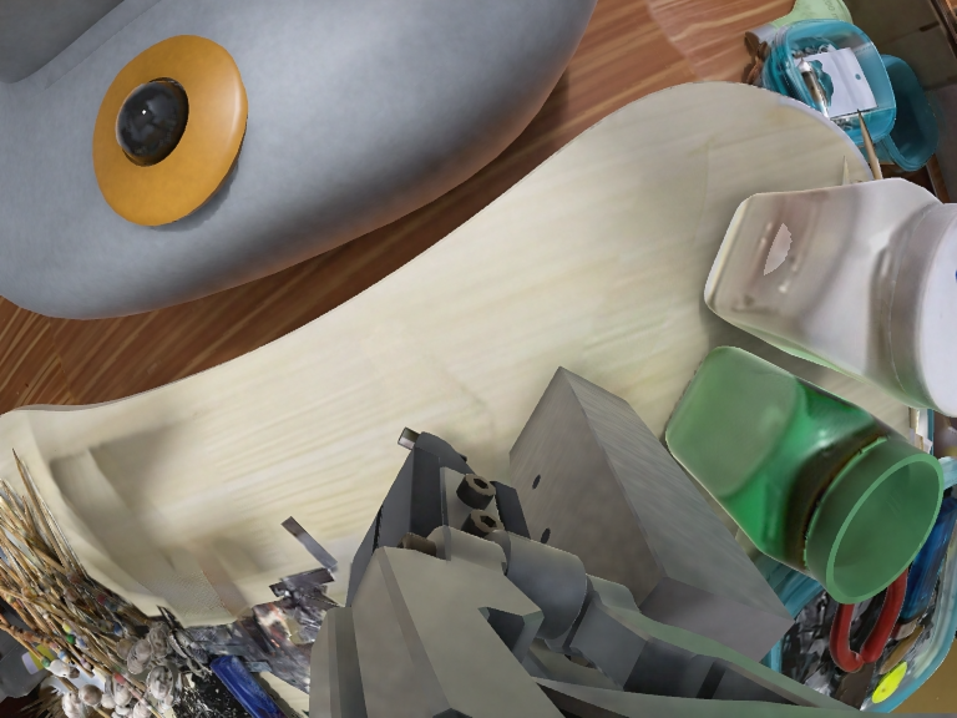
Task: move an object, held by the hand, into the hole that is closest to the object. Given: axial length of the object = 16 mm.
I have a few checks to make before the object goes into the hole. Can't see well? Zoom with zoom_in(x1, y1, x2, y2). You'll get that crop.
zoom_in(320, 350, 630, 660)
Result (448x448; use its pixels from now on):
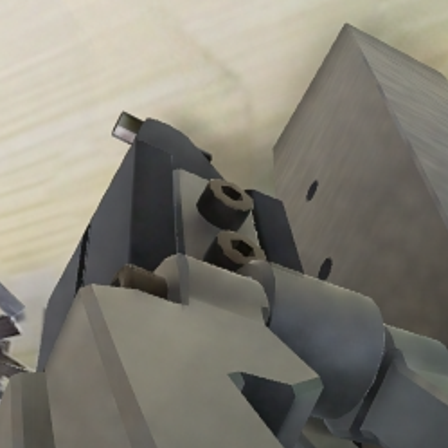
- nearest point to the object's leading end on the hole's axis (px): (183, 206)
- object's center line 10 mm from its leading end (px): (152, 140)
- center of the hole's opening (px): (324, 270)

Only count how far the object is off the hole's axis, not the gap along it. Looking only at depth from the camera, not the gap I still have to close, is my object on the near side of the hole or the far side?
It's on the near side.
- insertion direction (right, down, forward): [0.89, 0.45, 0.07]
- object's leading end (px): (206, 166)
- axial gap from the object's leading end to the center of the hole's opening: 28 mm
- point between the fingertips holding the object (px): (158, 129)
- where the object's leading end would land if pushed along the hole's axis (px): (350, 233)
